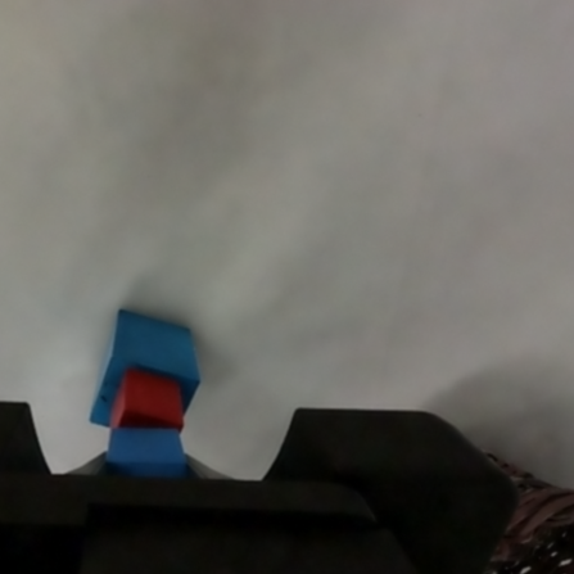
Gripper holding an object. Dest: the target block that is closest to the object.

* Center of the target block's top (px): (144, 440)
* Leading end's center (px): (144, 462)
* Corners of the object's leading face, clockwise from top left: (111, 427), (178, 428), (179, 498), (111, 496)
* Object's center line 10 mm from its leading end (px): (145, 475)
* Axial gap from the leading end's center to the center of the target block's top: 10.8 mm
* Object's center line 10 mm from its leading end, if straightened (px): (144, 484)
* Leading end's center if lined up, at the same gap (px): (144, 461)
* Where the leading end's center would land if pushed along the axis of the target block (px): (144, 440)

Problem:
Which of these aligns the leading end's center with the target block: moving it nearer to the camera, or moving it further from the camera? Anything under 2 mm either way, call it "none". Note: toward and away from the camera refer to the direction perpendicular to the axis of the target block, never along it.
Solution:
none

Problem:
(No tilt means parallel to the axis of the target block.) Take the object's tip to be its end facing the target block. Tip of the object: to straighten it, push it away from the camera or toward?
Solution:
Toward

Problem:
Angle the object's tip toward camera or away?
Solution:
toward

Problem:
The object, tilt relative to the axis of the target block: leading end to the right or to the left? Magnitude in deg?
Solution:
1° left

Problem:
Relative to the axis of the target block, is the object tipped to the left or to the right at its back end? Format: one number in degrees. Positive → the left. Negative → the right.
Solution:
-1

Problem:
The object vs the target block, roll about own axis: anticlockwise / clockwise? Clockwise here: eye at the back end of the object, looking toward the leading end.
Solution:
Anticlockwise

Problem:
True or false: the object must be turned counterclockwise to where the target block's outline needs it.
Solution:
False
